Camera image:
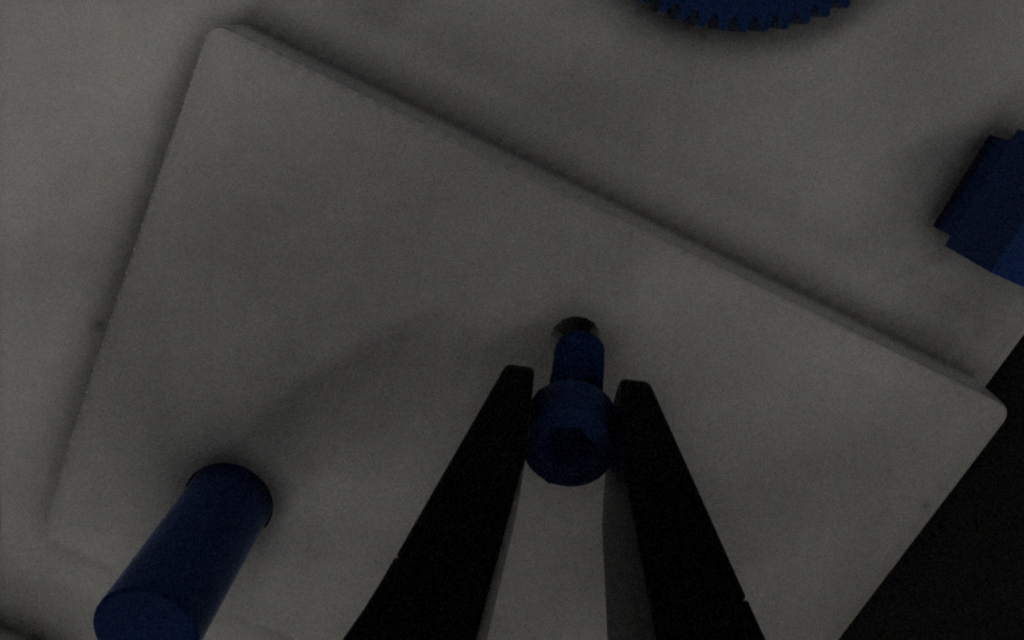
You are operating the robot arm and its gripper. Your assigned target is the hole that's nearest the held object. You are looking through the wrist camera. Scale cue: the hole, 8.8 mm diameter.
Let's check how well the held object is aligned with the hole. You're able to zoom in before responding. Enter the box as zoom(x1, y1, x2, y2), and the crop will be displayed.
zoom(460, 260, 680, 480)
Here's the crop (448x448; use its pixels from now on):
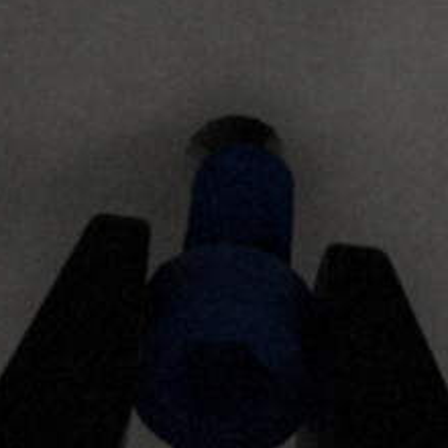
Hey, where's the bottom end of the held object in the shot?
(243, 185)
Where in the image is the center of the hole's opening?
(236, 165)
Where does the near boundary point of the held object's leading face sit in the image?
(238, 139)
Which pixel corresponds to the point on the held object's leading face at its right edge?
(294, 182)
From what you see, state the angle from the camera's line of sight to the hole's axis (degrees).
21.3
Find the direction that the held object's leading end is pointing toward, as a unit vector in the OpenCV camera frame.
[0.12, -0.42, 0.90]
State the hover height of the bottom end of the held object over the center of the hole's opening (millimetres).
9.0
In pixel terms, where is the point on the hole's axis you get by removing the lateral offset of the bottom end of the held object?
(240, 205)
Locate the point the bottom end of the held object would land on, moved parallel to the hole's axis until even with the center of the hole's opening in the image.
(239, 146)
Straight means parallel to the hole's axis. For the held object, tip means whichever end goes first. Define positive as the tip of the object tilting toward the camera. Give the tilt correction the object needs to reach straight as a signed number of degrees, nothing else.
-4.6
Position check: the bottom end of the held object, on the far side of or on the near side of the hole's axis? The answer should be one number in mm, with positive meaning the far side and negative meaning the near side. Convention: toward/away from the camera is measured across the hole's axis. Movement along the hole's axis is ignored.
-1.7
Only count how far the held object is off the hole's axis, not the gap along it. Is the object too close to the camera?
Yes.
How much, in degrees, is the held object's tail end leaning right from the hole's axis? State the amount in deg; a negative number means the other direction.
-5.5
